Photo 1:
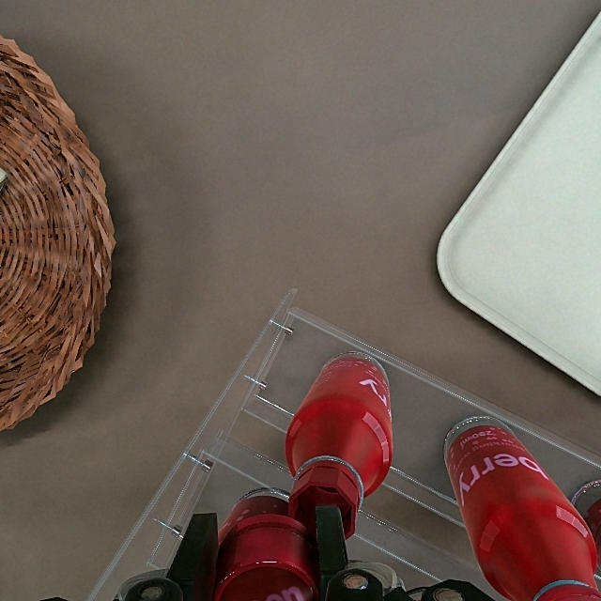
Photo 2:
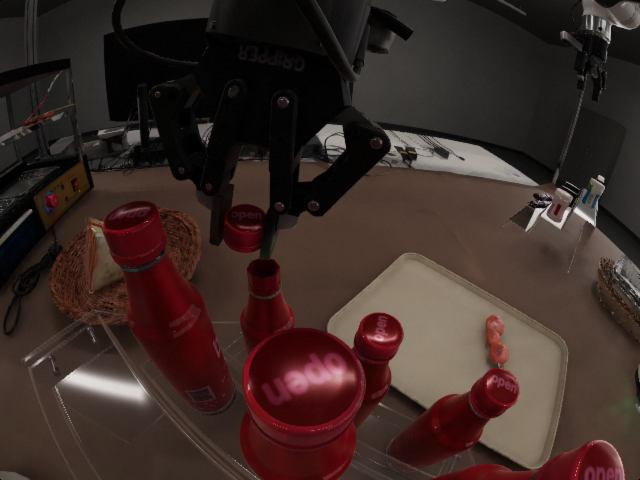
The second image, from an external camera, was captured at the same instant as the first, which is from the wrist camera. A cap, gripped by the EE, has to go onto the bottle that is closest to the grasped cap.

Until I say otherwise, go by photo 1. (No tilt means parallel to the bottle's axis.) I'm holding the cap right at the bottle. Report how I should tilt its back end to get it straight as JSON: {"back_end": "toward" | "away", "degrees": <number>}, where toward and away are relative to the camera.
{"back_end": "toward", "degrees": 5.0}
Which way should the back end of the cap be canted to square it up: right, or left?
It should be canted left.
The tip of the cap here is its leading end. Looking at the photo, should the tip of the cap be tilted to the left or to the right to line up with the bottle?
To the right.
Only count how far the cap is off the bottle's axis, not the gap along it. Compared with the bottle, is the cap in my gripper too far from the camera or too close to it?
It's too far from the camera.
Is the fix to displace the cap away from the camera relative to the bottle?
No
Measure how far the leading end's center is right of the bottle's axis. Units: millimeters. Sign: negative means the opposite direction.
-10.9
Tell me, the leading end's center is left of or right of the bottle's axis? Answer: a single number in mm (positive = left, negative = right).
+10.9
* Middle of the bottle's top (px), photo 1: [321, 515]
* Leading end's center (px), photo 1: [269, 559]
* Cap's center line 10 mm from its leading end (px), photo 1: [267, 586]
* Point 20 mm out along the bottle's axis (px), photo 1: [313, 547]
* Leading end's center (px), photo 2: [244, 236]
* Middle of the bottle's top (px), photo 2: [263, 267]
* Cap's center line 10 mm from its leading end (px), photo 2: [245, 225]
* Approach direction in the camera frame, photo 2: [-0.09, 0.81, 0.58]
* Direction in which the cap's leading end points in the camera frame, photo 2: [-0.25, 0.67, 0.70]
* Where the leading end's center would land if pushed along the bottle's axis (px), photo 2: [247, 265]
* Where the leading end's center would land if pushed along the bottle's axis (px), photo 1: [286, 515]
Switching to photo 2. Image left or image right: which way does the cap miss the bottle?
Image left
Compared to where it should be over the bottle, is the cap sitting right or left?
left
